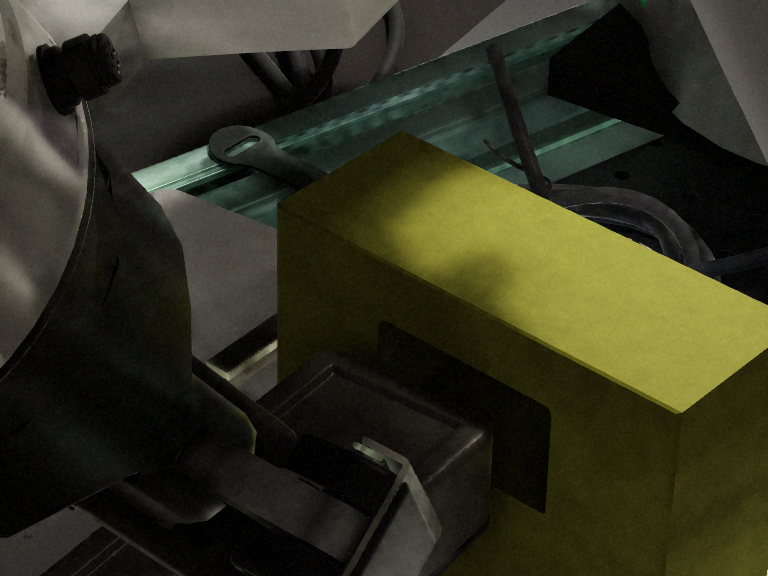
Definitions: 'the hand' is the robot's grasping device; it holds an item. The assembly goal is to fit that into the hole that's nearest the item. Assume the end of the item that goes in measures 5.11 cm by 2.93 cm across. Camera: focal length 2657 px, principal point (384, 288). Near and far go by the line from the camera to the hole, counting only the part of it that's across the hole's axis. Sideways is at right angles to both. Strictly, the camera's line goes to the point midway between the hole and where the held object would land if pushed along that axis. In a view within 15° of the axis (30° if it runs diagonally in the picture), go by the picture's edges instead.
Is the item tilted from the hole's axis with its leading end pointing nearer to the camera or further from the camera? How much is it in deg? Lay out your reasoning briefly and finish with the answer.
If it were straight, the item would be seen about 53° from end-on
It's seen about 51° from end-on
Its tail end leans 53 - 51 = 2° nearer to the camera, so its leading end points further from the camera
Answer: 2 deg further
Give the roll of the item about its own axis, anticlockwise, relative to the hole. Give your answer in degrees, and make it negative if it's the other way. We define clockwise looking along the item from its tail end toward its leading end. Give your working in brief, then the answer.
Across its leading end, its midline runs from (335, 391) to (492, 463)
Matched to the hole, that would run from (335, 391) to (492, 463)
So it's rolled about 0°
Answer: 0
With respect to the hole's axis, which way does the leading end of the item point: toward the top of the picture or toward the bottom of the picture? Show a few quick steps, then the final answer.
Leading end at (413, 426)
10 mm back along its center line: (387, 449)
If it were straight, that would be at (384, 446)
The difference has a component of 3.8 px toward the bottom of the picture
At about 4.38 px/mm, that's 3.8 / 4.38 = 0.9 mm
Its tail end leans asin(0.9 / 10) = 5° that way, so its leading end points toward the top of the picture
Answer: up
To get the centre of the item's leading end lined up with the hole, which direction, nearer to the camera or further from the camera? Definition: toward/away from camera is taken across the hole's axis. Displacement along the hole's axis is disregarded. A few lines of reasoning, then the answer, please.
Leading end at (413, 426), hole at (459, 414)
Gap along the axis ≈ 3.8 mm
Pushed straight in, it lands at (423, 419)
Its miss has a component of 32.2 px further from the camera
Scale that way ≈ 2.68 px/mm
Offset = 32.2 / 2.68 = 12.0 mm
Answer: nearer
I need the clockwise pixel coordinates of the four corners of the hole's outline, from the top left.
(375, 315), (552, 409), (544, 515), (373, 419)
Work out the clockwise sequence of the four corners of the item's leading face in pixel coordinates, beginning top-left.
(335, 342), (494, 414), (491, 512), (336, 438)
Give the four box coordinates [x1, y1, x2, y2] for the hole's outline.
[373, 315, 552, 515]
